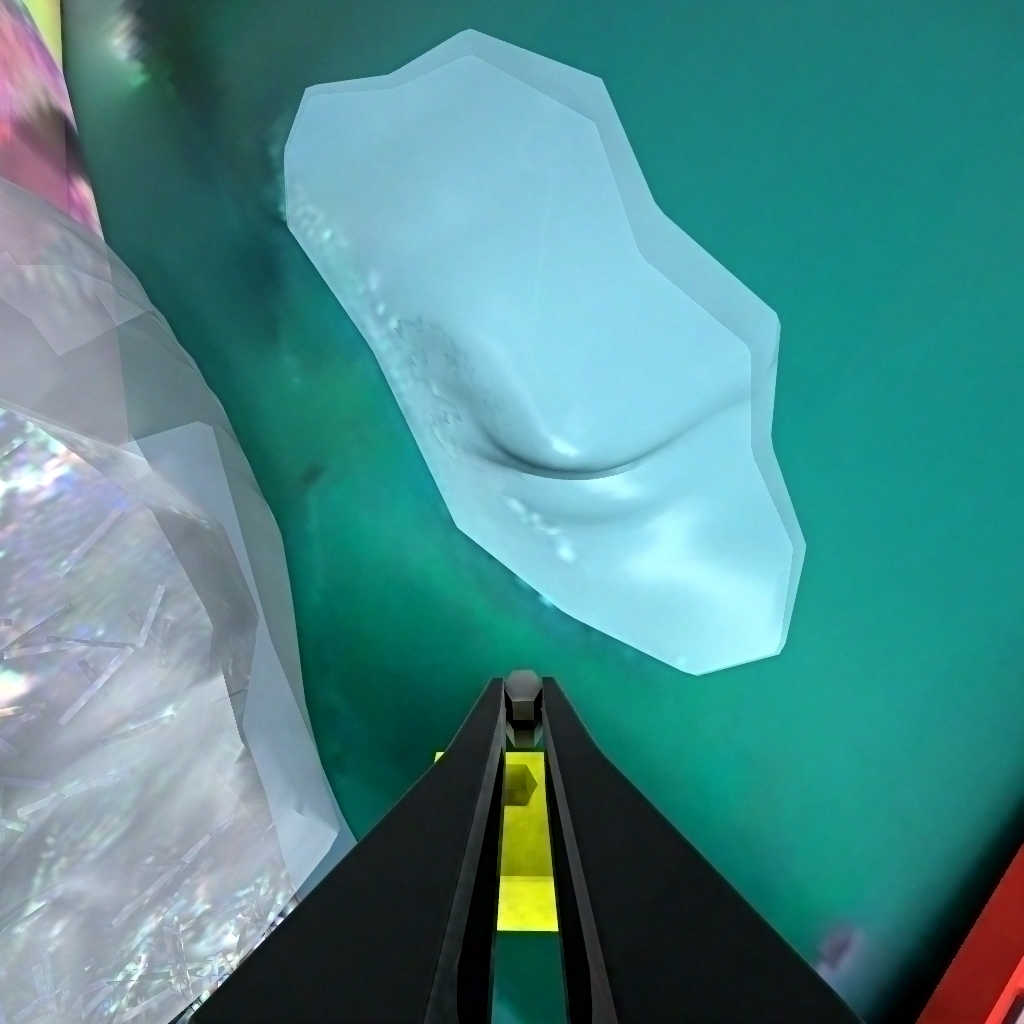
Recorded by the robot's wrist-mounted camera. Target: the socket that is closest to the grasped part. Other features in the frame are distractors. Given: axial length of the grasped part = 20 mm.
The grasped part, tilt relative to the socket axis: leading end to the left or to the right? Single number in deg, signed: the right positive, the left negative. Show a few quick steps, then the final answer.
Leading end at [524, 732]
20 mm back along its center line: [522, 683]
If it were straight, that would be at [523, 677]
The difference has a component of 0.8 px to the left
At about 4.16 px/mm, that's 0.8 / 4.16 = 0.2 mm
Its back end leans asin(0.2 / 20) = 1° that way, so its leading end points to the right
=> 1

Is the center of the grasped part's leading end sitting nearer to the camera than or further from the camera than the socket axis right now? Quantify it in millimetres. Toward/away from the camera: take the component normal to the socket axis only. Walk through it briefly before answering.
Leading end at [524, 732], socket at [514, 784]
Gap along the axis ≈ 22.4 mm
Pushed straight in, it lands at [525, 785]
Its miss has a component of 1.9 px nearer to the camera
Scale that way ≈ 3.53 px/mm
Offset = 1.9 / 3.53 = 0.5 mm
=> Nearer, 0.5 mm

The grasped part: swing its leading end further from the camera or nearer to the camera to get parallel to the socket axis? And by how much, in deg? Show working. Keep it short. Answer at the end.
Leading end at [524, 732]
20 mm back along its center line: [522, 683]
If it were straight, that would be at [523, 677]
The difference has a component of 5.9 px nearer to the camera
At about 3.29 px/mm, that's 5.9 / 3.29 = 1.8 mm
Its back end leans asin(1.8 / 20) = 5° that way, so its leading end points further from the camera
=> Nearer, 5°

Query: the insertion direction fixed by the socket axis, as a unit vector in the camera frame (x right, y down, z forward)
[0.03, 0.90, 0.44]

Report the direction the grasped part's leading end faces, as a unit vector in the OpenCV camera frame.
[0.04, 0.86, 0.51]

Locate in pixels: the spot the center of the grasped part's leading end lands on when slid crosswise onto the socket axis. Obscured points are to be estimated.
[512, 731]
